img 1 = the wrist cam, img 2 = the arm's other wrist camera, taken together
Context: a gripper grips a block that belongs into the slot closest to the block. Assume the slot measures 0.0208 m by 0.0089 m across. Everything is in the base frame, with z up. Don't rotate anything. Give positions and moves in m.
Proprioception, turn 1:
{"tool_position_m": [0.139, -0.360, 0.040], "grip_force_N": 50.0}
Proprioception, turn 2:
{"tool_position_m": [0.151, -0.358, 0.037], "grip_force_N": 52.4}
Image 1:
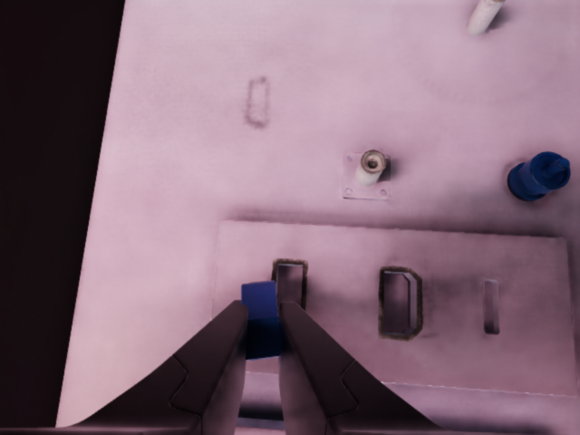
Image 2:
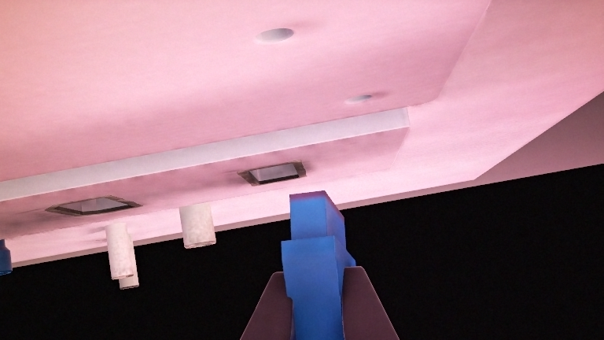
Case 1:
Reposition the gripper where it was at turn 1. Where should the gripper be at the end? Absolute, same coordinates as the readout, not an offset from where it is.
[0.139, -0.360, 0.040]
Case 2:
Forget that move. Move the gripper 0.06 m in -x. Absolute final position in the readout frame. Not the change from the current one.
[0.091, -0.358, 0.037]
